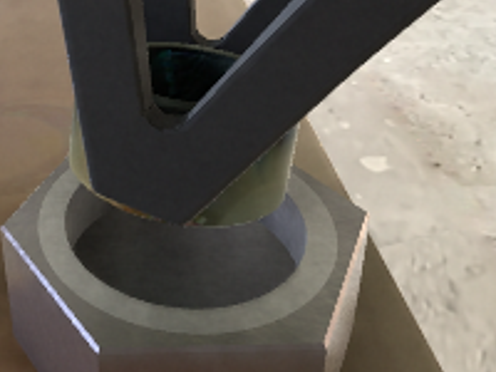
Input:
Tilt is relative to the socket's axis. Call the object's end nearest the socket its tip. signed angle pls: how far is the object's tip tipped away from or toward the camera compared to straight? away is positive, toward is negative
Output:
-10°
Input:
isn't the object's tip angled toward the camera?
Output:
yes
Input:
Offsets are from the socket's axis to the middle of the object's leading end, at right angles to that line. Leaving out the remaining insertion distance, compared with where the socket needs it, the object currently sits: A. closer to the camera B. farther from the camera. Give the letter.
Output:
B
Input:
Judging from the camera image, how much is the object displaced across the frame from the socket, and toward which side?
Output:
1.3 mm toward the left
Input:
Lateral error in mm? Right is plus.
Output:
-1.3 mm
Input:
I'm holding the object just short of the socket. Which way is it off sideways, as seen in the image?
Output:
Left.
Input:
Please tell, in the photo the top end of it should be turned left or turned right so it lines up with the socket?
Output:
left
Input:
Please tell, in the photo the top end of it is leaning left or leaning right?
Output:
right
